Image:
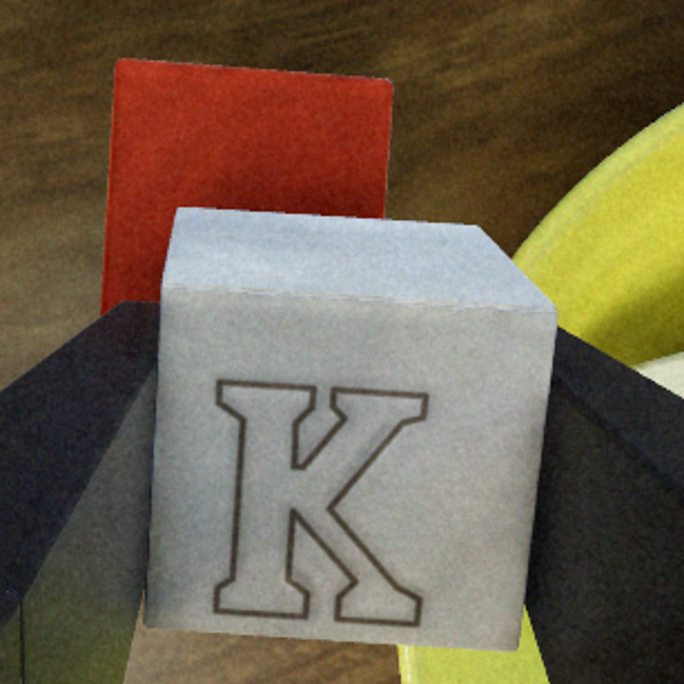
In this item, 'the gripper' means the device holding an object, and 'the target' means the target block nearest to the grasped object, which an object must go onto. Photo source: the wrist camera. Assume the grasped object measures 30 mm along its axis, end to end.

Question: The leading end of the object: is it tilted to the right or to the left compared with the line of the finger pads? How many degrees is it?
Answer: right, 0.5°

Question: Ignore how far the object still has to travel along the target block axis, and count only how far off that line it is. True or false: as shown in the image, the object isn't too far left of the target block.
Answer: True

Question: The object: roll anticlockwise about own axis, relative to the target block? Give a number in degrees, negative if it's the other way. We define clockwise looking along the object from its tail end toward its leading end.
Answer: 0.5

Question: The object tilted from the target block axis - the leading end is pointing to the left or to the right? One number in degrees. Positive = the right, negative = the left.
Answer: -0.5

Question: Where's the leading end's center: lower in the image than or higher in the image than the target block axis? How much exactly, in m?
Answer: lower, 0.0142 m

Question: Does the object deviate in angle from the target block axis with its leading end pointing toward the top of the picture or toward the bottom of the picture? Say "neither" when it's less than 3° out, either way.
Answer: up

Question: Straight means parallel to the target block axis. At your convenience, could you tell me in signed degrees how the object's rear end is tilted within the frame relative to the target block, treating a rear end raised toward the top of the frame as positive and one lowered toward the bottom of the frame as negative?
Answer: -7.5°
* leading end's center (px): x=317, y=353
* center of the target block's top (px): x=244, y=209
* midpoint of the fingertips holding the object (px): x=316, y=365
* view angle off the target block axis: 3.6°
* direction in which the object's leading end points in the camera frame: [0.01, -0.17, 0.98]

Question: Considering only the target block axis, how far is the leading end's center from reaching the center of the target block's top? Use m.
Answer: Unclear when looking along the axis: probably 0.0000 to 0.0070 m. A side view would help.
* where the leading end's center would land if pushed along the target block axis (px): x=314, y=345
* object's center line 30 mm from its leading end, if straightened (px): x=340, y=423
